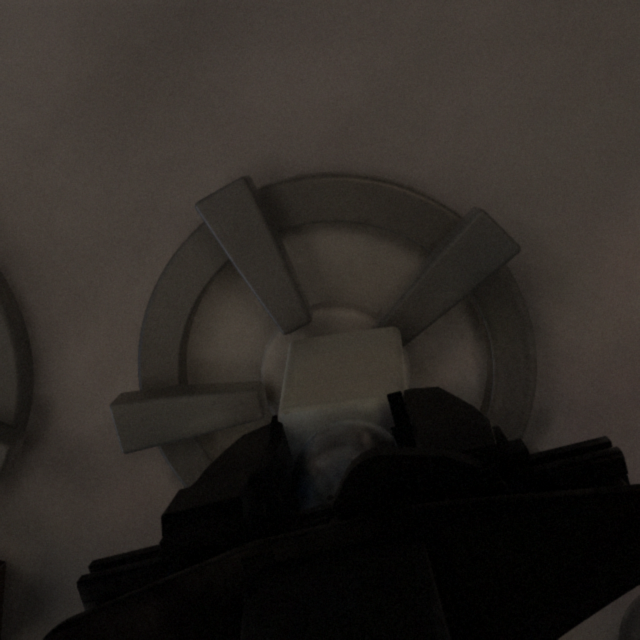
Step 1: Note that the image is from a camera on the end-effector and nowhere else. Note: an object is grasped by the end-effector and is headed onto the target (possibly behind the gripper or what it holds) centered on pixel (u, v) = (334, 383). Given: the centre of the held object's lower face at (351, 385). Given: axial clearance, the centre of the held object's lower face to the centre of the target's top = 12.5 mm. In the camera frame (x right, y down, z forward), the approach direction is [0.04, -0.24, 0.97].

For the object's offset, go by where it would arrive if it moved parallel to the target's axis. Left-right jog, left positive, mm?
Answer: 5.2 mm
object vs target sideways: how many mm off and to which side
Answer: 5.2 mm, right
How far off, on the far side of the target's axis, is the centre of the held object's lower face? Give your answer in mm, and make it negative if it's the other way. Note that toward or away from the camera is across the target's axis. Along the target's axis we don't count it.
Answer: -3.8
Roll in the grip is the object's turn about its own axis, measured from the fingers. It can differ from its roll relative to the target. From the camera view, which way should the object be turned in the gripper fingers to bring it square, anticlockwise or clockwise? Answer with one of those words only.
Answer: anticlockwise
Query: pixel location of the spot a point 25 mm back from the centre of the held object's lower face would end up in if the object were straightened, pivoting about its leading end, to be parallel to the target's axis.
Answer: (351, 416)
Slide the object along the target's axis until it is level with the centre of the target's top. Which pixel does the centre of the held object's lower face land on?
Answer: (351, 372)
